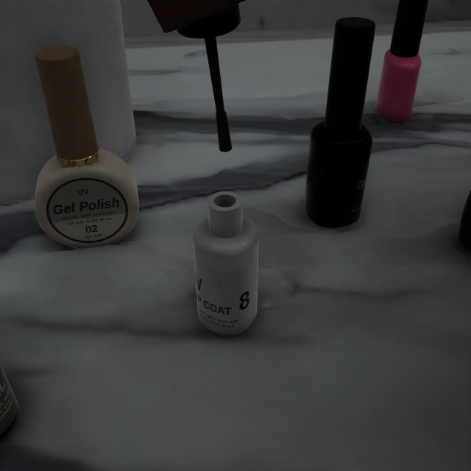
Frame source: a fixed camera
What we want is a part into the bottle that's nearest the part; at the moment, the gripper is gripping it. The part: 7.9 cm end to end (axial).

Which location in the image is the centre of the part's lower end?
(225, 148)

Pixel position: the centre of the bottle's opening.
(225, 200)

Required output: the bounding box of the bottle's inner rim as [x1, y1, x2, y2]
[213, 194, 236, 207]

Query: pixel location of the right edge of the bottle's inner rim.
(236, 200)

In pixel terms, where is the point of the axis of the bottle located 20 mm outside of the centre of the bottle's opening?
(223, 145)

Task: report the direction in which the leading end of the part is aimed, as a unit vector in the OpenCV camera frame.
[0.11, 0.74, 0.67]

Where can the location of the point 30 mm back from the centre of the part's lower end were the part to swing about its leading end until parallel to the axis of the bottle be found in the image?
(223, 50)

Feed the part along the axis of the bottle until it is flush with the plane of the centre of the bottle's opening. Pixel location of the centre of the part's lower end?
(226, 197)

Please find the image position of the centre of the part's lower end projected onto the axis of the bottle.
(223, 151)

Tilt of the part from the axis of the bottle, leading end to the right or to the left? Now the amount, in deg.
Right, 6°

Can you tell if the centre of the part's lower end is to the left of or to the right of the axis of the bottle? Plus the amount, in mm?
Right, 0.6 mm

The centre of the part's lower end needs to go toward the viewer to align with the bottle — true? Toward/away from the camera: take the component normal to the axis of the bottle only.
Yes

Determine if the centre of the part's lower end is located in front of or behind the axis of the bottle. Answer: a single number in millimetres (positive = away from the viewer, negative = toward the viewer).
+2.0

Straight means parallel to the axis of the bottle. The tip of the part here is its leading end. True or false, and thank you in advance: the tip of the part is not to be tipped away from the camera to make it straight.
True
